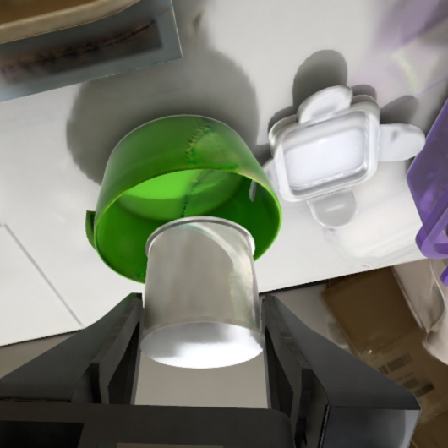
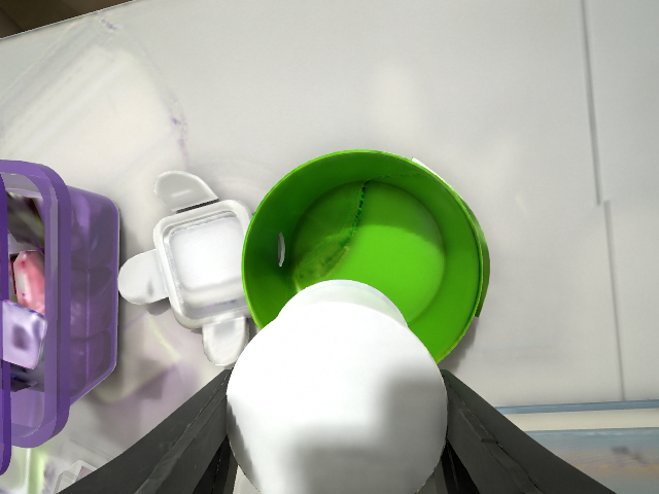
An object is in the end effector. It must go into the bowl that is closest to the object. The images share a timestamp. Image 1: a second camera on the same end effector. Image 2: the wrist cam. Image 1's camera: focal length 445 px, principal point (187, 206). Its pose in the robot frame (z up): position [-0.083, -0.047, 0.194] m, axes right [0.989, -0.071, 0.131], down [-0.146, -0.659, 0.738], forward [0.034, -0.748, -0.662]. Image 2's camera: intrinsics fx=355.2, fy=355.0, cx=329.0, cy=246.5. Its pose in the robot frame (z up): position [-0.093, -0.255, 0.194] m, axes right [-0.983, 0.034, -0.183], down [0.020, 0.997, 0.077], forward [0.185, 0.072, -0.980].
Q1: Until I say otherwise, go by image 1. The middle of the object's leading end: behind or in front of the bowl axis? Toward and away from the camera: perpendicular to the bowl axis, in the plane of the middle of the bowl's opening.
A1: in front

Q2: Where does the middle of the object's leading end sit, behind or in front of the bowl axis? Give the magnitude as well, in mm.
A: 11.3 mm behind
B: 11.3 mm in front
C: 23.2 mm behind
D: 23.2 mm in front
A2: D

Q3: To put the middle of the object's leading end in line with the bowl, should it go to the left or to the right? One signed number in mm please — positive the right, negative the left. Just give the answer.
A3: -3.9

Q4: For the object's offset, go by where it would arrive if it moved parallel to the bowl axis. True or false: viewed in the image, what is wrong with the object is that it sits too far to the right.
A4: True

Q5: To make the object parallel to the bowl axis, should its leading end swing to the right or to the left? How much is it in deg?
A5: left, 8 degrees

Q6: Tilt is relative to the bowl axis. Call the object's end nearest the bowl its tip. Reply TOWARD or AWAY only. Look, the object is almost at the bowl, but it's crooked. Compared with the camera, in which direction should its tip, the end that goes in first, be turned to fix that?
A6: AWAY

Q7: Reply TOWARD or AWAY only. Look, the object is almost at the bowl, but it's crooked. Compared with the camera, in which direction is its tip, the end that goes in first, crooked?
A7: TOWARD
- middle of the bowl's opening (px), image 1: (189, 236)
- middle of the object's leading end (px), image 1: (199, 248)
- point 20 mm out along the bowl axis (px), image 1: (195, 267)
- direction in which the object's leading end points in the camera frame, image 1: [0.00, -0.79, 0.62]
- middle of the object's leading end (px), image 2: (339, 349)
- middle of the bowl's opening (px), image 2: (354, 271)
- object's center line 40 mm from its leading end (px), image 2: (336, 402)
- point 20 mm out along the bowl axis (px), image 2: (348, 280)
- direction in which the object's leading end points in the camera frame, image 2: [0.05, -0.02, 1.00]
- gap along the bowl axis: 25.4 mm
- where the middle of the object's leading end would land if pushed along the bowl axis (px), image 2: (349, 327)
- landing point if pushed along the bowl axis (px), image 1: (192, 206)
